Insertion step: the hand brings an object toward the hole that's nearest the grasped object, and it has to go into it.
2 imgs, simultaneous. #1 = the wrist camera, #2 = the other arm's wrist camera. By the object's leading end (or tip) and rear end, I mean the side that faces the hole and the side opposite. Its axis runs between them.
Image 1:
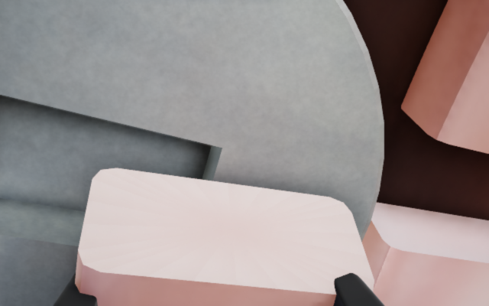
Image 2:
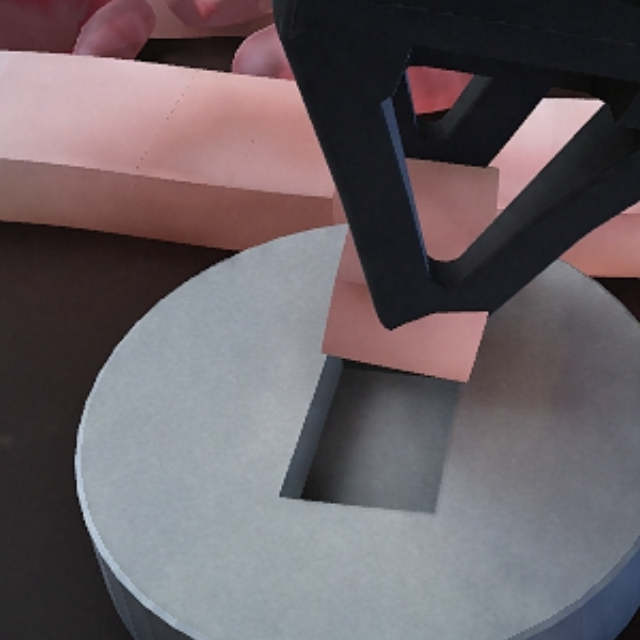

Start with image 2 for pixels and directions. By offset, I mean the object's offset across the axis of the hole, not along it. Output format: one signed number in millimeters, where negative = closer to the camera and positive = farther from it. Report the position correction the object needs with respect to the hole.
-20.2
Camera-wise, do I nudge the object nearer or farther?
nearer
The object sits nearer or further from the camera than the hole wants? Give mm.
Further, 20.2 mm.
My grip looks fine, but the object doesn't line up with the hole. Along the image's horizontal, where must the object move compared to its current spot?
To the left of it.
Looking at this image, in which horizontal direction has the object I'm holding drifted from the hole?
To the right.
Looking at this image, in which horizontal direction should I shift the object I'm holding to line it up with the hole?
To the left.
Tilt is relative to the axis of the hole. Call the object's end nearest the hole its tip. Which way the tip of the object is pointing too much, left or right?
It points too much to the left.
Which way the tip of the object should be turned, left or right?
It should be turned to the right.
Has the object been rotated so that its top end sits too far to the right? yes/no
yes
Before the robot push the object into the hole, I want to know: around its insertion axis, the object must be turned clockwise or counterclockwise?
Clockwise
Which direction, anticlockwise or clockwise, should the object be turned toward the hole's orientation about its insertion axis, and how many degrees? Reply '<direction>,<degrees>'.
clockwise,4.2
